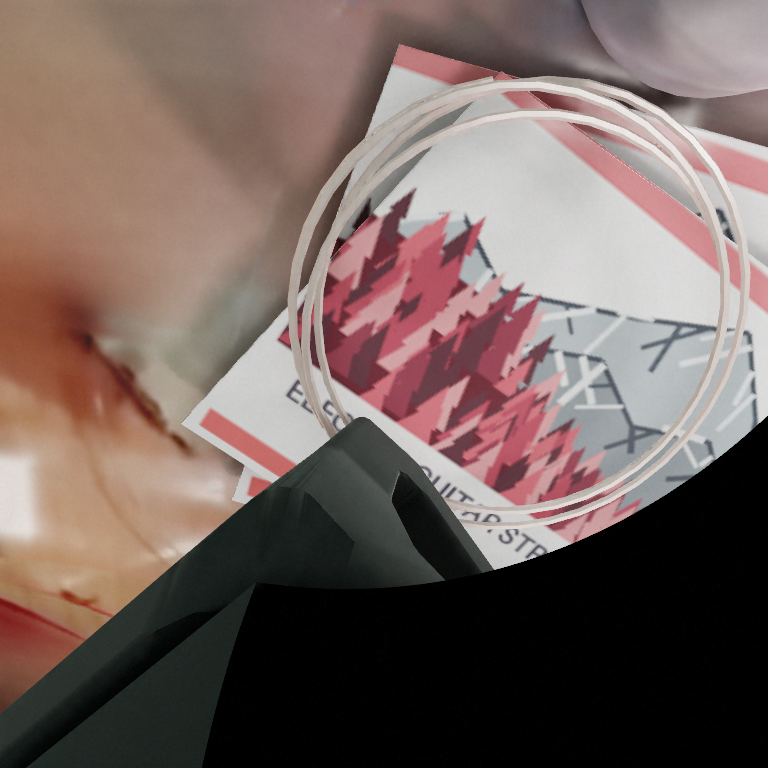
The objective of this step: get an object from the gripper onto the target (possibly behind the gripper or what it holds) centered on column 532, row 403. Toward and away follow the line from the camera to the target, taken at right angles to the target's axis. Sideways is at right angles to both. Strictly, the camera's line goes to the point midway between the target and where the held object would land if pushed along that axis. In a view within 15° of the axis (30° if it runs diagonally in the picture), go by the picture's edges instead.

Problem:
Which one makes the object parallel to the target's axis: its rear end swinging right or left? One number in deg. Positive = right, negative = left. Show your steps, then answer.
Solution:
Leading end at (513, 319)
10 mm back along its center line: (525, 338)
If it were straight, that would be at (524, 337)
The difference has a component of 1.2 px right
At about 7.43 px/mm, that's 1.2 / 7.43 = 0.2 mm
Its rear end leans asin(0.2 / 10) = 1° that way, so its leading end points left
So: -1
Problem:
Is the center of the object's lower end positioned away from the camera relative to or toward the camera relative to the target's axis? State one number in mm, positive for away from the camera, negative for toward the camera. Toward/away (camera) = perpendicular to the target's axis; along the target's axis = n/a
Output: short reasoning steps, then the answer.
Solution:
Leading end at (513, 319), target at (532, 403)
Gap along the axis ≈ 25.4 mm
Pushed straight on, it lands at (493, 287)
Its miss has a component of 120.8 px toward the camera
Scale that way ≈ 4.75 px/mm
Offset = 120.8 / 4.75 = 25.4 mm
So: -25.4
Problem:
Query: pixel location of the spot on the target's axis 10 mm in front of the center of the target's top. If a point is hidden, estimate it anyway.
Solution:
(541, 423)
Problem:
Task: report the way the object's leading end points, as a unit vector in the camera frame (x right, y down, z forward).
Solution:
[0.03, -0.35, 0.93]
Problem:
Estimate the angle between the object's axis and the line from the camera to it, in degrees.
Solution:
18°
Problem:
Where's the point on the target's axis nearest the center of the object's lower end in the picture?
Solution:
(559, 460)
